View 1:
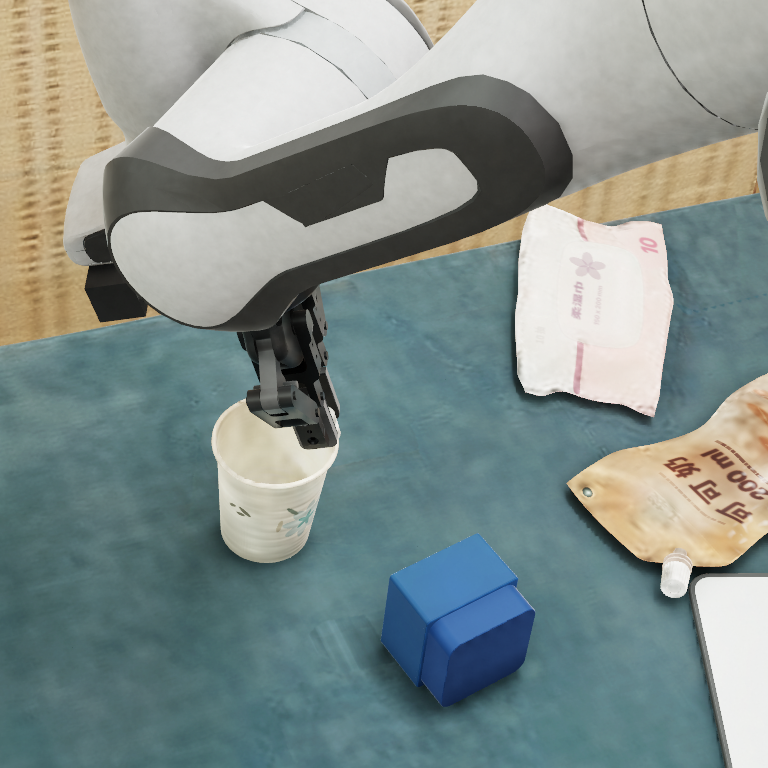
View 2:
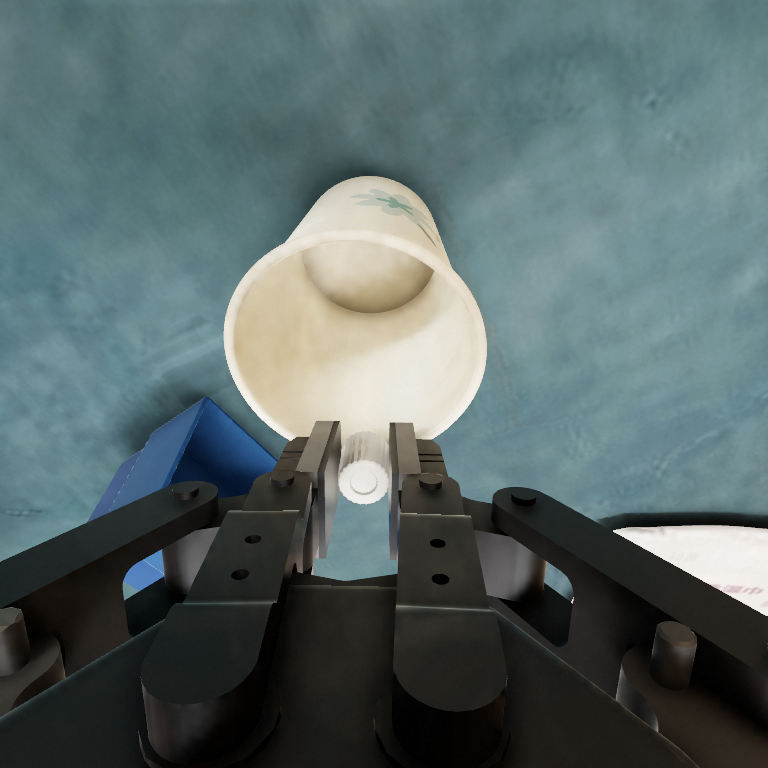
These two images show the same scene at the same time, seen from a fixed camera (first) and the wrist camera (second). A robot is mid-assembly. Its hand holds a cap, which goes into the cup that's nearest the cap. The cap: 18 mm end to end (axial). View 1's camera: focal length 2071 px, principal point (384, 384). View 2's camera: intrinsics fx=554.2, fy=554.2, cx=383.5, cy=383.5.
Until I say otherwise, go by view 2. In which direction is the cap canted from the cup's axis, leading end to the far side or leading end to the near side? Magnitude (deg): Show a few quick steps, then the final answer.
If it were straight, the cap would be seen about 41° from end-on
It's seen about 27° from end-on
Its tail end leans 41 - 27 = 14° to the near side, so its leading end points to the far side
Answer: 14° to the far side
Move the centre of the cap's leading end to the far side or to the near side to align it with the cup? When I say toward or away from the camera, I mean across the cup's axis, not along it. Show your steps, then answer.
View 2: leading end at (365, 453), cup at (355, 359)
View 1: leading end at (327, 435), cup at (275, 440)
Let g be the gap along the axis, d the offset away from view 2's camera, and s the offset to the right in view 2
s ≈ 5.0 mm
In view 2 it looks 27.9 mm out along the axis: 0.52 g + 0.85 d - 0.03 s = 27.9
In view 1 it looks 4.8 mm out along the axis: 0.66 g - 0.07 d + 0.75 s = 4.8
Solving: g = 4.8 mm, d = 30.1 mm
Answer: near side
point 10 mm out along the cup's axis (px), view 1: (276, 428)
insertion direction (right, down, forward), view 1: [-0.08, 0.68, 0.73]
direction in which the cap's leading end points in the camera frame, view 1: [0.16, 0.69, 0.71]
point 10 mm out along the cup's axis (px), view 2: (353, 378)
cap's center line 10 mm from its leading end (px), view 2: (364, 469)
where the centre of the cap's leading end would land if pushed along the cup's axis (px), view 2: (366, 442)
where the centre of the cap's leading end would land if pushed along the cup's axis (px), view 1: (327, 441)
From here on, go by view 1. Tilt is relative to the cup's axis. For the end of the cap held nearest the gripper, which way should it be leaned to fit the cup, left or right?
right
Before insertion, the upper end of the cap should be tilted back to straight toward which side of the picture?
Right
